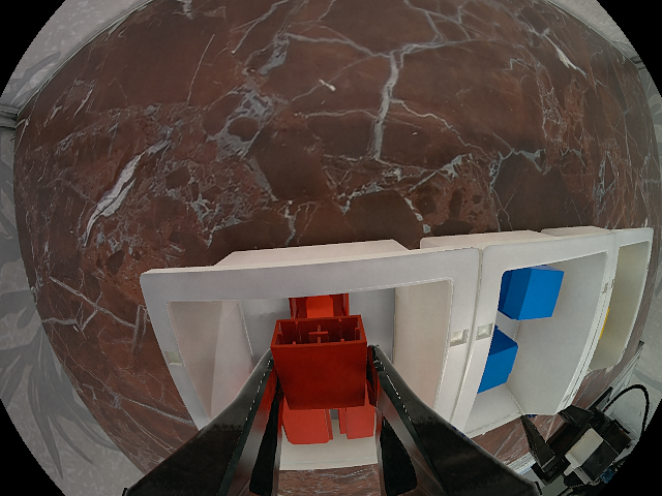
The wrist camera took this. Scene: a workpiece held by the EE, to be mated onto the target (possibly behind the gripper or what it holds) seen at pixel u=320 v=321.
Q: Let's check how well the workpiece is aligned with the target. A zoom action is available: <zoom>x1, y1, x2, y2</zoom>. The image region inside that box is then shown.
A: <zoom>210, 210, 420, 420</zoom>
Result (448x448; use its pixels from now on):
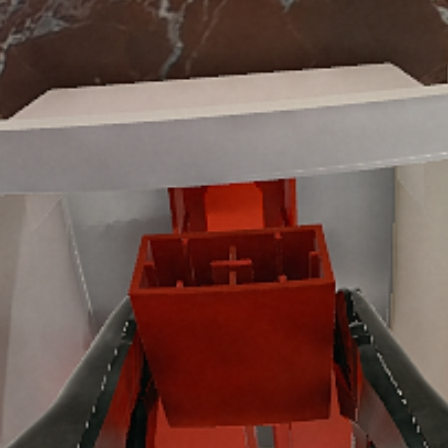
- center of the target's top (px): (236, 239)
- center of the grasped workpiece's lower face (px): (240, 307)
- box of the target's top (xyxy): [162, 145, 301, 318]
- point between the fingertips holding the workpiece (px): (241, 318)
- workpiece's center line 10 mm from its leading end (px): (240, 344)
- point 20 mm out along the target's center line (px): (237, 279)
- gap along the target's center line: 34.9 mm
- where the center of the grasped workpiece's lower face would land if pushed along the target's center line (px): (236, 229)
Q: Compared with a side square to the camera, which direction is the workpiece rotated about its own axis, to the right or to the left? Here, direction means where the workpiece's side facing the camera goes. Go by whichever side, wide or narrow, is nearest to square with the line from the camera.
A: left
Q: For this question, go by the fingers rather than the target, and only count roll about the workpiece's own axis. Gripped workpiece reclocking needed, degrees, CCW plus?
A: -1.7°
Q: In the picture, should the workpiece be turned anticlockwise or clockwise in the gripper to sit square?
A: clockwise
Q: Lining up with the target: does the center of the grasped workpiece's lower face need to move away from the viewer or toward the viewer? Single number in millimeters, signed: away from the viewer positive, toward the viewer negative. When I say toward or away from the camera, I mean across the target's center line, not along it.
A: +2.7
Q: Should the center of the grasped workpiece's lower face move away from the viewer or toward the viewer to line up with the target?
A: away
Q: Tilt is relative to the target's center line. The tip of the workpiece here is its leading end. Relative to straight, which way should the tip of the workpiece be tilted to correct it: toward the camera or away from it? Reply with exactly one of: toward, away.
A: away
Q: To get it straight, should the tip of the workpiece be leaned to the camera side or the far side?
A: Lean it 10.0° to the far side.
